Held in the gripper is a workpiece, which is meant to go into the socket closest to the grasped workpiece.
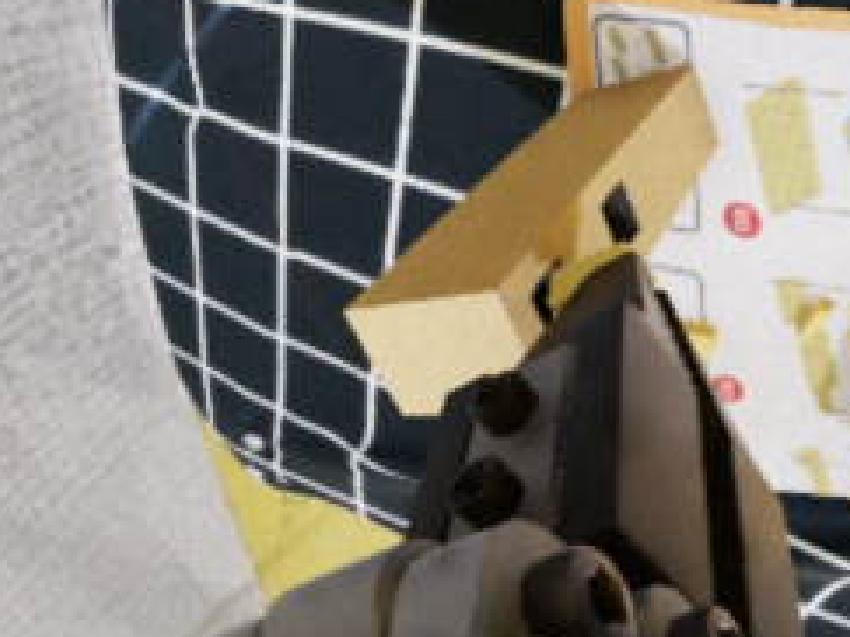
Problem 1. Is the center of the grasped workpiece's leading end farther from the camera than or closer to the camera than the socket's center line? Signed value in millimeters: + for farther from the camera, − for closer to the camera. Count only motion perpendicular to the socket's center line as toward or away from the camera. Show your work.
Leading end at (565, 309), socket at (557, 304)
Gap along the axis ≈ 3.2 mm
Pushed straight in, it lands at (546, 311)
Its miss has a component of 12.0 px closer to the camera
Scale that way ≈ 3.92 px/mm
Offset = 12.0 / 3.92 = 3.1 mm
Answer: -3.1
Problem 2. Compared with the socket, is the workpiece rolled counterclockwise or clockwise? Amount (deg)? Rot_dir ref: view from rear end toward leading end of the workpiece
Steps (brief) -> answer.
Across its leading end, its midline runs from (549, 291) to (582, 326)
Matched to the socket, that would run from (550, 286) to (580, 331)
So it's rolled about 16° counterclockwise
Answer: Counterclockwise, 16 degrees
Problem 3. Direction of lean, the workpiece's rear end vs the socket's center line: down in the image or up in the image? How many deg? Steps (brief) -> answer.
Leading end at (565, 309)
10 mm back along its center line: (628, 283)
If it were straight, that would be at (630, 301)
The difference has a component of 18.3 px up in the image
At about 7.69 px/mm, that's 18.3 / 7.69 = 2.4 mm
Its rear end leans asin(2.4 / 10) = 14° that way, so its leading end points down in the image
Answer: Up, 14 degrees
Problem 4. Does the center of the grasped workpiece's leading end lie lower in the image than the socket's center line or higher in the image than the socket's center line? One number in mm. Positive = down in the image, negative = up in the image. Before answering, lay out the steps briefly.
Leading end at (565, 309), socket at (557, 304)
Gap along the axis ≈ 3.2 mm
Pushed straight in, it lands at (546, 311)
Its miss has a component of 5.5 px down in the image
Scale that way ≈ 7.19 px/mm
Offset = 5.5 / 7.19 = 0.8 mm
Answer: 0.8
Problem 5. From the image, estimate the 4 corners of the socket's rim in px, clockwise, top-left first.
(558, 260), (581, 312), (556, 349), (531, 295)
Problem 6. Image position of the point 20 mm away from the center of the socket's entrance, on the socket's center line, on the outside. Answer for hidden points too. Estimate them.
(686, 288)
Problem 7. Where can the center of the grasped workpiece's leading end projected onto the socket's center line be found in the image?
(576, 302)
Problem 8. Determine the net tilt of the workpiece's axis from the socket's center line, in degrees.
14 degrees
